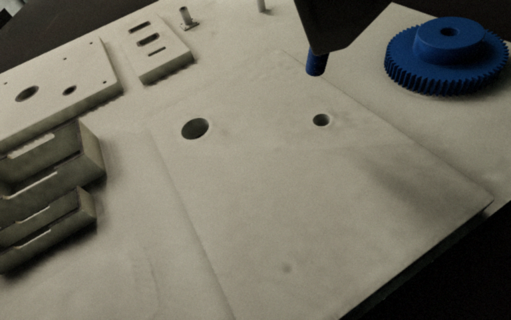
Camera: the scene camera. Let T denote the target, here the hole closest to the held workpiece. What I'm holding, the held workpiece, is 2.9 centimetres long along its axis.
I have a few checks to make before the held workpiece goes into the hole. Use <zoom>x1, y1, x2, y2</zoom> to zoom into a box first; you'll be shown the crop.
<zoom>250, 20, 380, 150</zoom>
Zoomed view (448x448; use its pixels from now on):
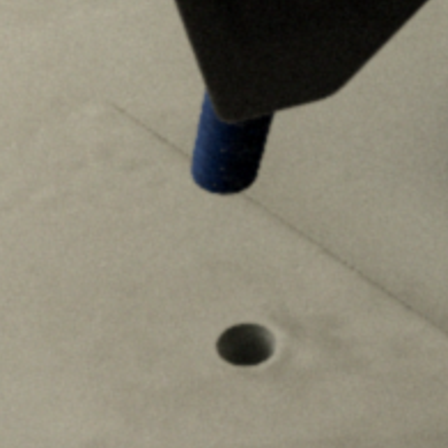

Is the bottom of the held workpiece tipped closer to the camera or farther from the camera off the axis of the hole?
Farther

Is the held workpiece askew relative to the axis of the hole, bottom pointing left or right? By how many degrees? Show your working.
Bottom at (223, 171)
10 mm back along its center line: (239, 103)
If it were straight, that would be at (220, 96)
The difference has a component of 18.4 px right
At about 9.09 px/mm, that's 18.4 / 9.09 = 2.0 mm
Its back end leans asin(2.0 / 10) = 12° that way, so its bottom points left
Answer: 12 degrees left

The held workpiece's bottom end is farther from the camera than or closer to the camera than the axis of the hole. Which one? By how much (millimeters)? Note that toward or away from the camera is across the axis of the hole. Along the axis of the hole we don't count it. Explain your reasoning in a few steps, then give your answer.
Bottom at (223, 171), hole at (246, 344)
Gap along the axis ≈ 34.6 mm
Pushed straight in, it lands at (230, 364)
Its miss has a component of 20.0 px closer to the camera
Scale that way ≈ 4.76 px/mm
Offset = 20.0 / 4.76 = 4.2 mm
Answer: 4.2 mm closer
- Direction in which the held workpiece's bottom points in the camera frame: [0.02, 0.47, 0.88]
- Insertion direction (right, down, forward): [0.21, 0.59, 0.78]
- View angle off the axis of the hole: 44 degrees
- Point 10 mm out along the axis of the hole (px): (245, 295)
